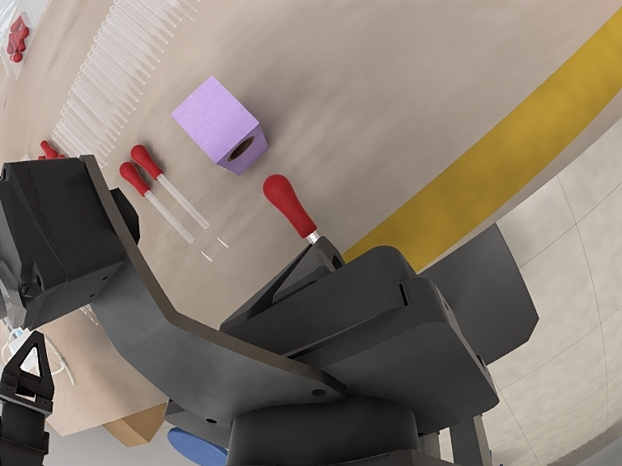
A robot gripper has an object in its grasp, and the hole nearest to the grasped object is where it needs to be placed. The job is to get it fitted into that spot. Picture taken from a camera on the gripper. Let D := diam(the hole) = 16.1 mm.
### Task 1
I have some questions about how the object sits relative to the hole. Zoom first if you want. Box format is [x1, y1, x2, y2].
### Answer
[230, 110, 390, 270]
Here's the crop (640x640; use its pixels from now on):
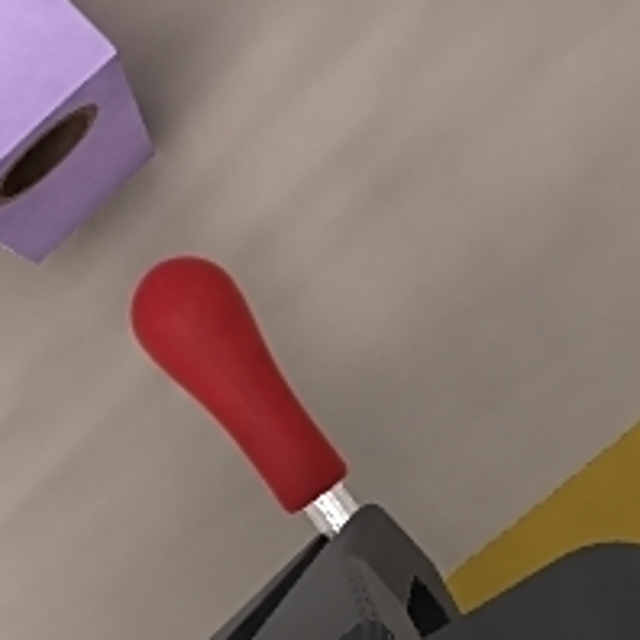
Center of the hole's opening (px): (44, 156)
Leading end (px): (153, 267)
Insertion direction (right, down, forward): [-0.68, -0.72, -0.12]
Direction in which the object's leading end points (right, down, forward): [-0.59, -0.80, -0.12]
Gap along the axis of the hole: 21.3 mm
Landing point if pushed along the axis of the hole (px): (47, 154)
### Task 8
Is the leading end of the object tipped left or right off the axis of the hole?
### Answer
Right
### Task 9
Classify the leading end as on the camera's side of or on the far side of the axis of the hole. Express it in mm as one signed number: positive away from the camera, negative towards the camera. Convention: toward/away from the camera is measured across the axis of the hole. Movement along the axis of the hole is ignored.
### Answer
0.4
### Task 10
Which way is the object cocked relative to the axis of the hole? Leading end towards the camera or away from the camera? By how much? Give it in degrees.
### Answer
0 degrees
